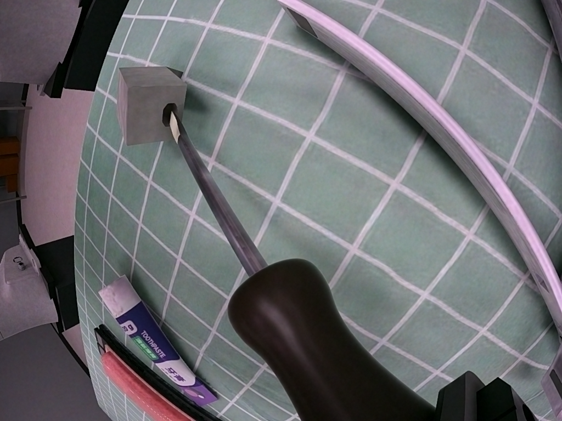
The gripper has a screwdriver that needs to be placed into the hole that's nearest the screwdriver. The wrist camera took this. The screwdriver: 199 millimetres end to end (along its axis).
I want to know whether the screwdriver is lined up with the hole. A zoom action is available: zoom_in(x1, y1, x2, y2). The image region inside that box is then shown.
zoom_in(120, 60, 220, 160)
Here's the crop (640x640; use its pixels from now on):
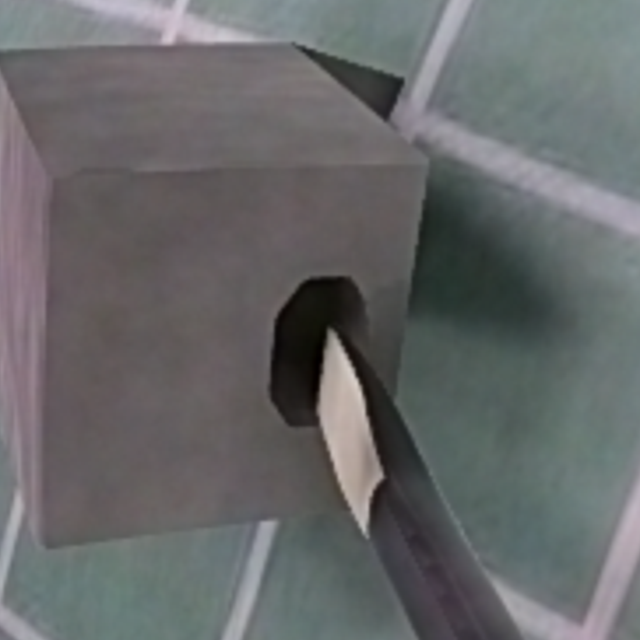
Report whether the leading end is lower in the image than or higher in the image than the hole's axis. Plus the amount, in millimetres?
0 mm
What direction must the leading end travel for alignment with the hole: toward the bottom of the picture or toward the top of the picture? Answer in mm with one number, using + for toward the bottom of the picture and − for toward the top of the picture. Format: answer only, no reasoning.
0
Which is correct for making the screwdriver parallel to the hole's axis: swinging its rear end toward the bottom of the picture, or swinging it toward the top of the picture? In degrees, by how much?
Down, 3°
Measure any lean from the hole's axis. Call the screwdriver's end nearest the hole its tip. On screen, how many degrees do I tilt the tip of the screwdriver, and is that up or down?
3°, up
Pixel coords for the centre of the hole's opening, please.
(319, 353)
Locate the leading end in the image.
(327, 369)
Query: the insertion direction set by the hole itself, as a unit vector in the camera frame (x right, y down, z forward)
[-0.59, -0.64, 0.50]
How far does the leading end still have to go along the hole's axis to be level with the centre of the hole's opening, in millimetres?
3 mm
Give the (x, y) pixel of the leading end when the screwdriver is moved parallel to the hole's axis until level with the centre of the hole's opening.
(317, 356)
